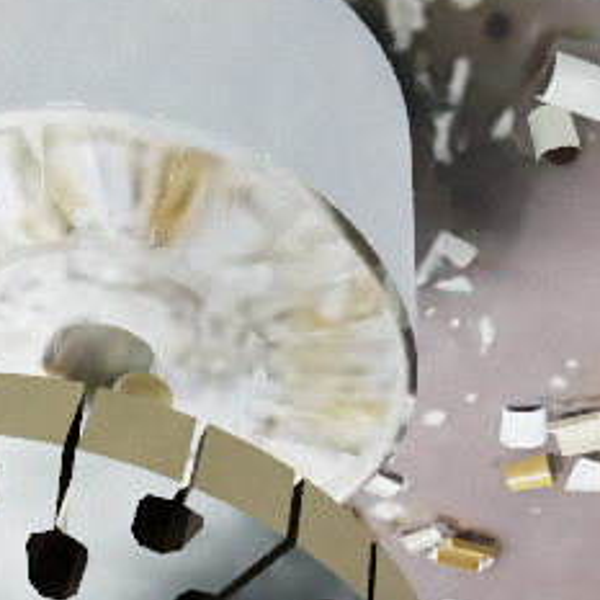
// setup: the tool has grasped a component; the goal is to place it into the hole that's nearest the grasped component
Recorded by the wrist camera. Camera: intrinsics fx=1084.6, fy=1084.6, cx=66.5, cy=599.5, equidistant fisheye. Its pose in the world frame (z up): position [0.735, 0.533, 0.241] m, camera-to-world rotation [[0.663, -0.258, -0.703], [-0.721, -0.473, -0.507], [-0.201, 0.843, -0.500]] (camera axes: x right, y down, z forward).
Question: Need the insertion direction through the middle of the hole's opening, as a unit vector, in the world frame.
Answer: [0.00, 0.00, -1.00]
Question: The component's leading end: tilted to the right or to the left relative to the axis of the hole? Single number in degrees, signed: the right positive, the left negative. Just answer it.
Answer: 3
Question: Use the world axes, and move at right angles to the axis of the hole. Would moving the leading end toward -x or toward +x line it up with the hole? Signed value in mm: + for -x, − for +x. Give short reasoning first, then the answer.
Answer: Move to the right ≈ -9.9 mm, along [0.59, -0.81, 0.00]
Move further from the camera ≈ -1.9 mm, along [-0.81, -0.59, 0.00]
x: -9.9 × 0.59 + -1.9 × -0.81 = -4.3 mm
Final answer: 4.3
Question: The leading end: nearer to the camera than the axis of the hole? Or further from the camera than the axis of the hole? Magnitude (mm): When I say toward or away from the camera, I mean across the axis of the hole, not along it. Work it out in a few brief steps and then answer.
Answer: Leading end at (143, 396), hole at (102, 367)
Gap along the axis ≈ 3.6 mm
Pushed straight in, it lands at (145, 383)
Its miss has a component of 6.0 px further from the camera
Scale that way ≈ 3.13 px/mm
Offset = 6.0 / 3.13 = 1.9 mm
Final answer: Further, 1.9 mm
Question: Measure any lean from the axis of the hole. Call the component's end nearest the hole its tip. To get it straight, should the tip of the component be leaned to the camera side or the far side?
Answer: Lean it 10° to the camera side.
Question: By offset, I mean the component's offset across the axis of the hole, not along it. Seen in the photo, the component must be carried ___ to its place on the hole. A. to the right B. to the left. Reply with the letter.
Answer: B
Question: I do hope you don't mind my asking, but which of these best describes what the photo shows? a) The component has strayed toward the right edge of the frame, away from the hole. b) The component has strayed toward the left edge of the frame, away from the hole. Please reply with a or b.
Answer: a
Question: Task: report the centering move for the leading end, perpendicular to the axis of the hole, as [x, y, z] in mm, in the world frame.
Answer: [-4.3, 9.1, 0.0]
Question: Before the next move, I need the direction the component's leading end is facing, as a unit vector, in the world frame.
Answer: [-0.10, -0.15, -0.98]
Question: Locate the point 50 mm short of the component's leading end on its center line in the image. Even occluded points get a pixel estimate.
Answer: (91, 563)
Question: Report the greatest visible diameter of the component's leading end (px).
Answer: 62 px
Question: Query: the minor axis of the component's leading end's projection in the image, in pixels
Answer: 48 px
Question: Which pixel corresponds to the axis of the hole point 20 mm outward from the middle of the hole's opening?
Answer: (84, 438)
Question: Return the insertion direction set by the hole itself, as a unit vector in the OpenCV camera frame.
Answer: [0.20, -0.84, 0.50]
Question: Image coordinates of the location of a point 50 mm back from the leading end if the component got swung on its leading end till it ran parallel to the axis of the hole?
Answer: (99, 594)
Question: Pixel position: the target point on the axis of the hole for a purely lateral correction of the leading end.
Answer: (99, 379)
